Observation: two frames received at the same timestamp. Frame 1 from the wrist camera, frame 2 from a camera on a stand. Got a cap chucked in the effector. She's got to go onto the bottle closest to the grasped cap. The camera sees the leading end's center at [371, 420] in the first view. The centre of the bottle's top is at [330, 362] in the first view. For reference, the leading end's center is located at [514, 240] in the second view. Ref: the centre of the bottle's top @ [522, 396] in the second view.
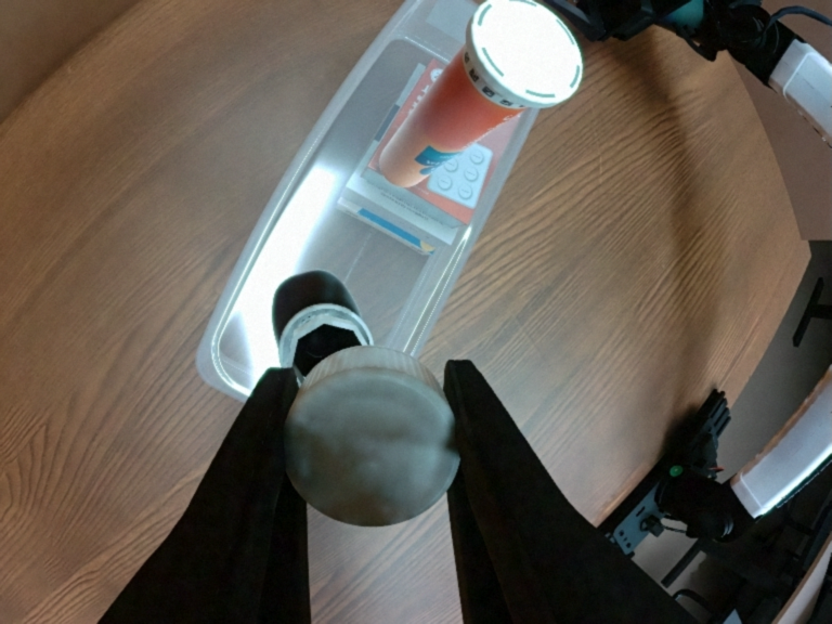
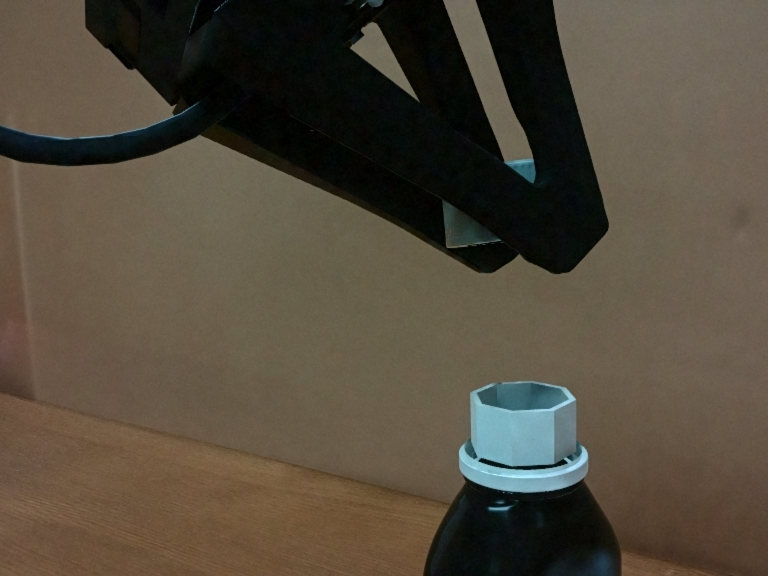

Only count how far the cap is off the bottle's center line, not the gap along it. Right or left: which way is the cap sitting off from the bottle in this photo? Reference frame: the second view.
left
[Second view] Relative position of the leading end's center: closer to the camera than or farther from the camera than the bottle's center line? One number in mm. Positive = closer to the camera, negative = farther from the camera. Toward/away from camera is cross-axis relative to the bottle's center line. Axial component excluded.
6.0
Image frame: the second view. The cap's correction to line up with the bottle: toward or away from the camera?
Away
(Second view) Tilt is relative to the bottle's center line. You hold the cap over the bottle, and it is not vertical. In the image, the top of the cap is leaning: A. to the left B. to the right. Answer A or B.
A
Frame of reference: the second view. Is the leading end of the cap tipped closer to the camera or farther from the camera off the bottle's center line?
Closer
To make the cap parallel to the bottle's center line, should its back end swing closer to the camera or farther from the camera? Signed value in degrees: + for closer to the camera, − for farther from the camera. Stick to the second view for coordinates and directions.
8.4
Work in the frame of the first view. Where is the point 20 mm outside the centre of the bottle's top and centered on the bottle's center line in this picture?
[336, 380]
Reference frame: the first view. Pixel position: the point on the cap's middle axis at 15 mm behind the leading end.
[371, 455]
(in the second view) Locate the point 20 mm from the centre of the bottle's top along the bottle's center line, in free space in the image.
[521, 311]
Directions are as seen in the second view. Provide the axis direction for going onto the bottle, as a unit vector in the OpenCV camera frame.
[0.04, 0.98, 0.18]
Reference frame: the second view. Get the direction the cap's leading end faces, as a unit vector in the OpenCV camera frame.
[0.12, 0.99, 0.02]
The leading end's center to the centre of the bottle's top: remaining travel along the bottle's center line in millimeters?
37.1 mm
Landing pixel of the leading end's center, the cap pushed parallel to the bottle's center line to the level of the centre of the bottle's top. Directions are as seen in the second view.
[516, 404]
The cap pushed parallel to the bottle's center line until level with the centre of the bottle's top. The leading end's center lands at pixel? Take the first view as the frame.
[348, 374]
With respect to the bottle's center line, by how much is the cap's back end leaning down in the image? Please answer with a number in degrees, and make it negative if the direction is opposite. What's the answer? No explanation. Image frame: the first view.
1.5
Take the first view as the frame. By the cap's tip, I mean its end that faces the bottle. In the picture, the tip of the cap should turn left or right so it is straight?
left
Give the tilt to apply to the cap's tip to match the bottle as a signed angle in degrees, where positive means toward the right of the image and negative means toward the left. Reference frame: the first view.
-10.0°
